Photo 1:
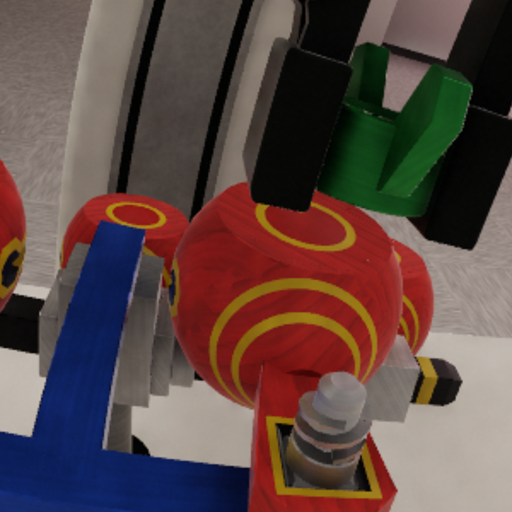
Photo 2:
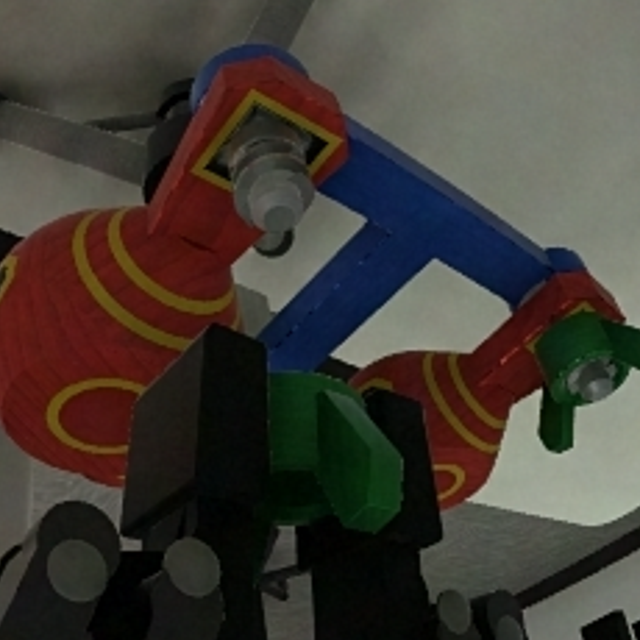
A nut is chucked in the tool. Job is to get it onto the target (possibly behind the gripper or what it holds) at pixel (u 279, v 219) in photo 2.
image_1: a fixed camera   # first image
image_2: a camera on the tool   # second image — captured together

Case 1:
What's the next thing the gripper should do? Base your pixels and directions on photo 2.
Swing the nut's rear end 7 degrees right and 4 degrees toward the camera, pivoting on its leading end. Shift the nut 3 mm right and 7 mm toward the camera. Then slide it straight on.
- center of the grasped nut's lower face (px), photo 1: (361, 193)
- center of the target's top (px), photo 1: (344, 380)
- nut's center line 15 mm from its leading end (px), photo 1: (398, 84)
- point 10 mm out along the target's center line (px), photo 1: (361, 320)
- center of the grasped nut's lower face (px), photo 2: (288, 410)
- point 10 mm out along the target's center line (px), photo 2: (290, 273)
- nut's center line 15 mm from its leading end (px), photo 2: (291, 531)
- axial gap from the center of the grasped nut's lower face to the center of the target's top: 25 mm
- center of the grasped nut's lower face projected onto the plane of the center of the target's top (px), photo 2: (262, 262)
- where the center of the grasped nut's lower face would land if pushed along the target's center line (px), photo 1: (319, 347)
